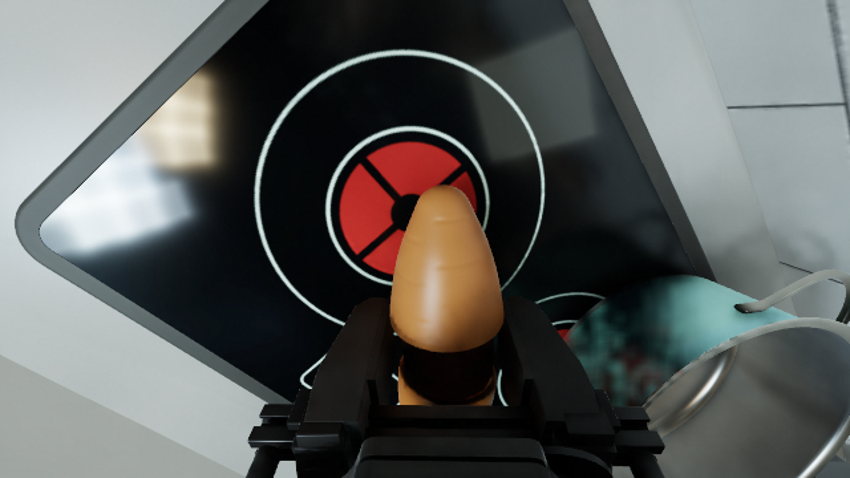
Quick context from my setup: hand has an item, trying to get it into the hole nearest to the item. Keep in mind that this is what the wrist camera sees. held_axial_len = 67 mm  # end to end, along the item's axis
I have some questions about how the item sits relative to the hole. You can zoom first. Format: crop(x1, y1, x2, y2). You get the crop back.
crop(230, 38, 670, 478)
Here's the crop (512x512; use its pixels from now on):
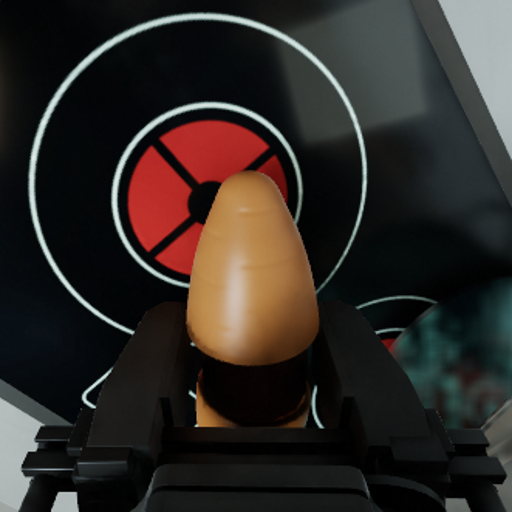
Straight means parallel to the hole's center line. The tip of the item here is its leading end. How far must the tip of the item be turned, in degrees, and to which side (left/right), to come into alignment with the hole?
7 degrees, left
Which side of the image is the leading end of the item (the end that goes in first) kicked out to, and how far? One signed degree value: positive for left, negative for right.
-7°
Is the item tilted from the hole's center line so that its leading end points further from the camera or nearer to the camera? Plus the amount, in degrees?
5 degrees further
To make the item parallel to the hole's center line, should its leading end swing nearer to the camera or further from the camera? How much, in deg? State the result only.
5 degrees nearer
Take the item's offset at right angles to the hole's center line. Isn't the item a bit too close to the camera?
Yes
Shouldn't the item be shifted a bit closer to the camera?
No
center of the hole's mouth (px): (254, 382)
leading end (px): (254, 381)
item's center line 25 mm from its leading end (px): (252, 313)
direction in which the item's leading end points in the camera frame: [0.05, 0.93, 0.38]
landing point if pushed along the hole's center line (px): (253, 393)
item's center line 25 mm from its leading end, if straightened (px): (263, 310)
